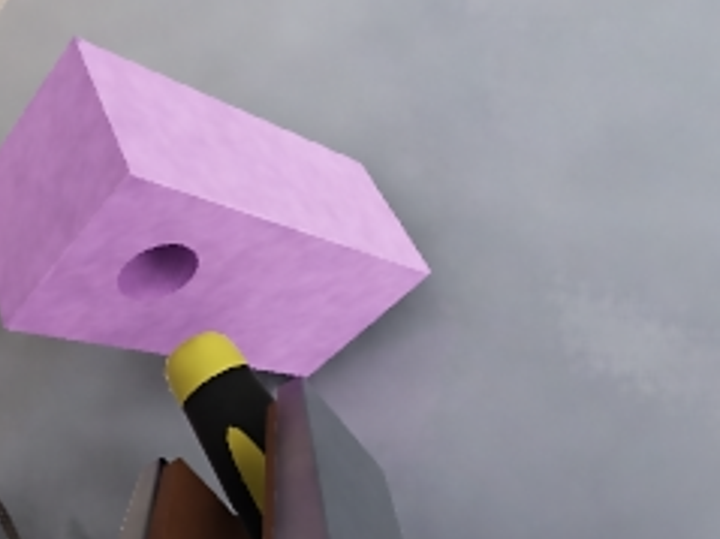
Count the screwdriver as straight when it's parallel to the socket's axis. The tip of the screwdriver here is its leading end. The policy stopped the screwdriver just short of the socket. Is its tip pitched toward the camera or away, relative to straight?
Its tip is pitched toward the camera.

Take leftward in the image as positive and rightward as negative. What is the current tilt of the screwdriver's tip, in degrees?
10°

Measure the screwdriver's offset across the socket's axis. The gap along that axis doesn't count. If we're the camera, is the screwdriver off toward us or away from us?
away from us

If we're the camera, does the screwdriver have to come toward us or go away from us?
toward us
